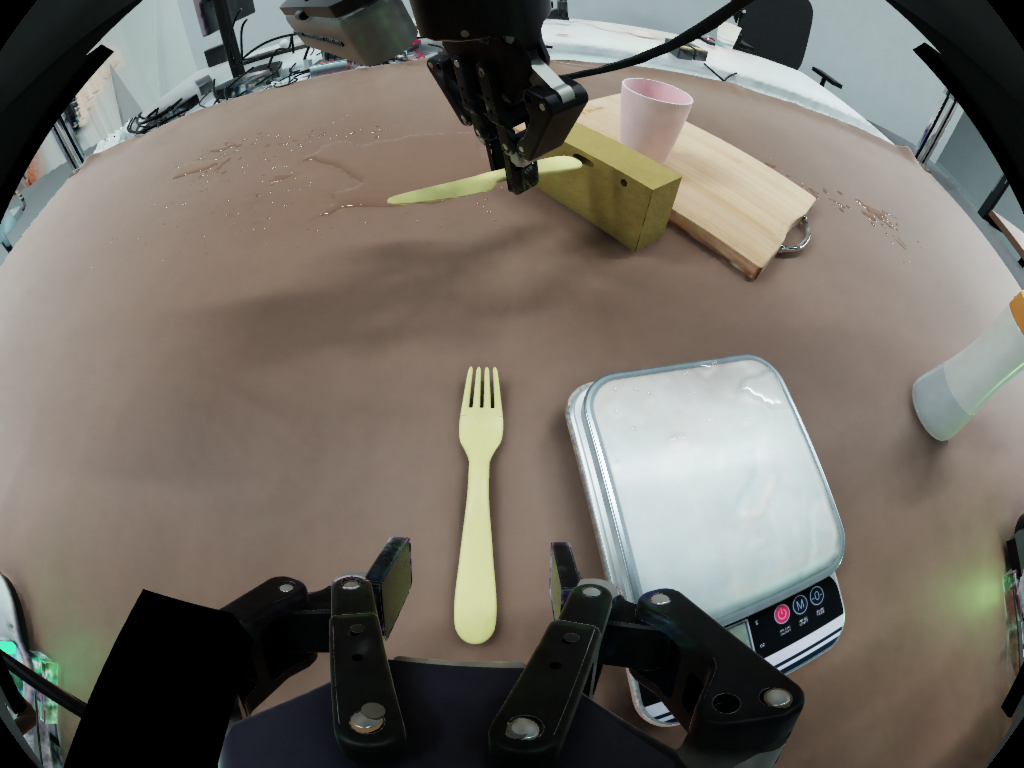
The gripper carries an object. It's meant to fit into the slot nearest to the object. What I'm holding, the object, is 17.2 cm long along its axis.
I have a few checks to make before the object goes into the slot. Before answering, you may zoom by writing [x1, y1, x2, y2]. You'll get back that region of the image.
[510, 100, 610, 200]
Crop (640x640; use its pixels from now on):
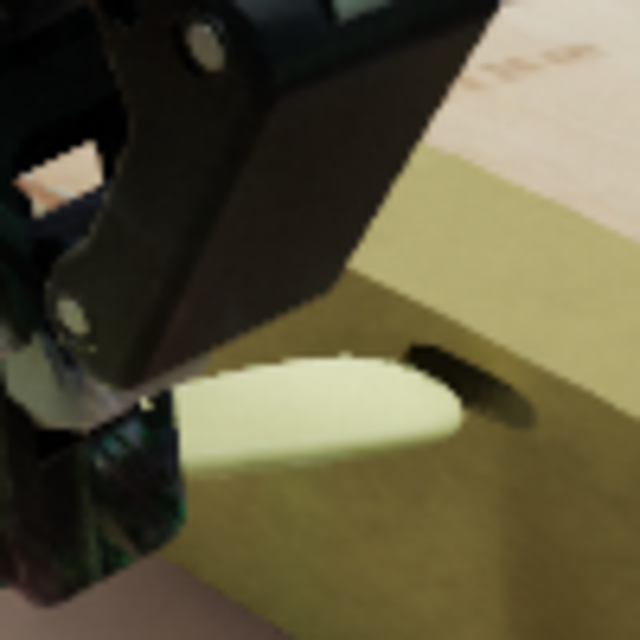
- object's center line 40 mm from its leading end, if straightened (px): (214, 473)

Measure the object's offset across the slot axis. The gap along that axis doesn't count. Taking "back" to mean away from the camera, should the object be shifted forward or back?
back

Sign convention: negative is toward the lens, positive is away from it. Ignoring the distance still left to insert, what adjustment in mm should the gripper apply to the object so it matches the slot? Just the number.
2.6
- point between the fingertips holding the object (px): (41, 502)
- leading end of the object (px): (435, 391)

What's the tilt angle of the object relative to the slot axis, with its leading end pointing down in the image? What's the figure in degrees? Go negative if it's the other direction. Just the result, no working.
8

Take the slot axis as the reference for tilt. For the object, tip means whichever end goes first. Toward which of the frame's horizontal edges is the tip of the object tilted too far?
Toward the bottom edge
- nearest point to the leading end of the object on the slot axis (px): (425, 401)
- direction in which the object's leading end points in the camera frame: [0.75, -0.45, 0.48]
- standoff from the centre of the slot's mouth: 8.6 mm
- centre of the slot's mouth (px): (469, 385)

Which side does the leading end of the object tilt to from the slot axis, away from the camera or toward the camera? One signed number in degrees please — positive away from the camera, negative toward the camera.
6
